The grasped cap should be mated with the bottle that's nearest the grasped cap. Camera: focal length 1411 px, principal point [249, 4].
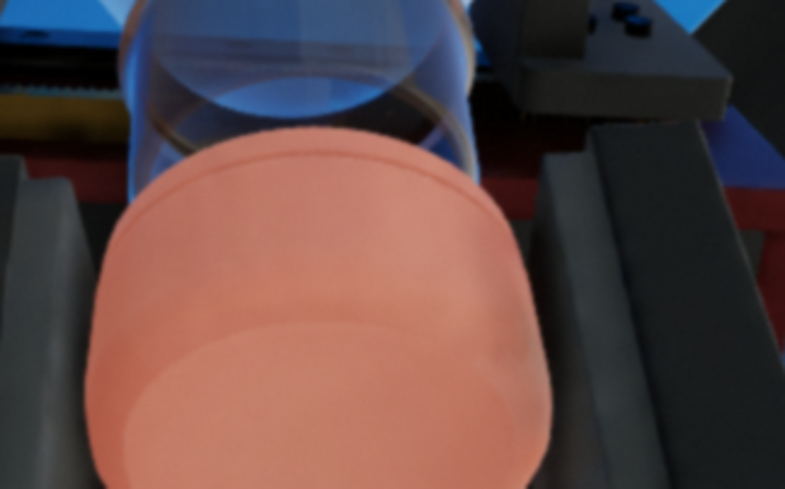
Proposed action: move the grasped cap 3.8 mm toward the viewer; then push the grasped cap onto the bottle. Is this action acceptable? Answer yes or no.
No. Swing the grasped cap's back end 3.7 degrees away from the viewer, pivoting on its leading end. Then make that move, and push it straight on.
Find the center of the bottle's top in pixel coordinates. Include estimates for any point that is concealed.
[303, 193]
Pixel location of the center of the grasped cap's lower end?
[310, 280]
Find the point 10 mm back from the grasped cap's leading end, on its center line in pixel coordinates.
[315, 392]
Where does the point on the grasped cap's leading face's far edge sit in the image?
[319, 415]
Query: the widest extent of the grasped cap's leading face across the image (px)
417
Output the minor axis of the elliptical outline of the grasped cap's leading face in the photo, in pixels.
294
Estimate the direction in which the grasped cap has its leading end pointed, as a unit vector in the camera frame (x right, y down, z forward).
[0.01, -0.57, 0.82]
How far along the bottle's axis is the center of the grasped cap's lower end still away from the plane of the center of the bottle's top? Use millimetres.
4.9 mm
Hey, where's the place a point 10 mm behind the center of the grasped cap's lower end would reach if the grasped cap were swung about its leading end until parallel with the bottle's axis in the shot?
[318, 398]
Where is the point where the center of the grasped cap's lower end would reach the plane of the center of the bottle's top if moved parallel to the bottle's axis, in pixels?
[307, 229]
